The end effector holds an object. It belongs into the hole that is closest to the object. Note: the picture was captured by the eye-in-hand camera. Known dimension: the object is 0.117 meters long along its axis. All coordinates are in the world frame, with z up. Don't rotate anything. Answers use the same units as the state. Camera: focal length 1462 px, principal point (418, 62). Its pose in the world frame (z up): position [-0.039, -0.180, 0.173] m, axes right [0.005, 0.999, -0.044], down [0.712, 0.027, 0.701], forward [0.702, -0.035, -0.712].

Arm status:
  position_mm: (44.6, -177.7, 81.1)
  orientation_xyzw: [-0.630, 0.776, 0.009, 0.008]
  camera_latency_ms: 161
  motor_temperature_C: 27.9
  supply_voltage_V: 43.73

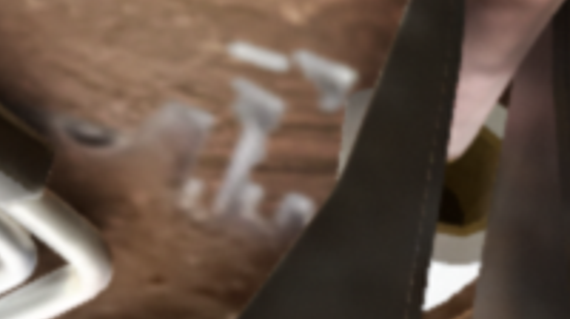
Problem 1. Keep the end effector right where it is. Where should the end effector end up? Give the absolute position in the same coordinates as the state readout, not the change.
(44.6, -177.7, 81.1)
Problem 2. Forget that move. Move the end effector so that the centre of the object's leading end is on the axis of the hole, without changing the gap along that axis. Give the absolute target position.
(44.3, -169.2, 77.4)
